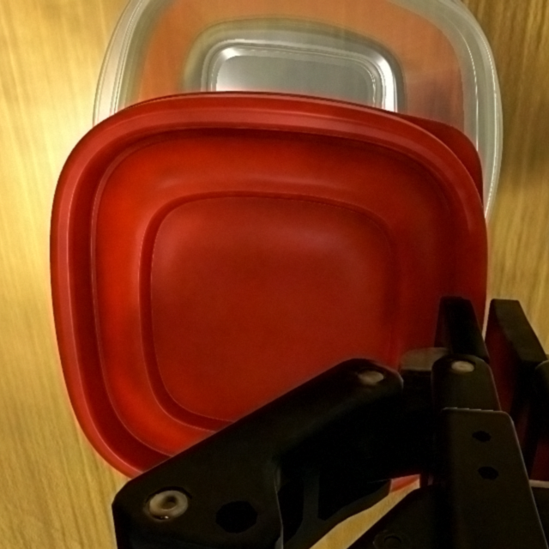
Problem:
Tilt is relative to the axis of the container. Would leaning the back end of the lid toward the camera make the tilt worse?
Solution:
Yes

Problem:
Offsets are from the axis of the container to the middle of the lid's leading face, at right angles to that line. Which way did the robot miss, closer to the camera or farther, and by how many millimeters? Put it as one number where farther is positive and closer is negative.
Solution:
+26.1 mm

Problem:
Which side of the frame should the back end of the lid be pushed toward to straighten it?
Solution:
Right

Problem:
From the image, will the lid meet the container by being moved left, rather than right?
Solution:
No
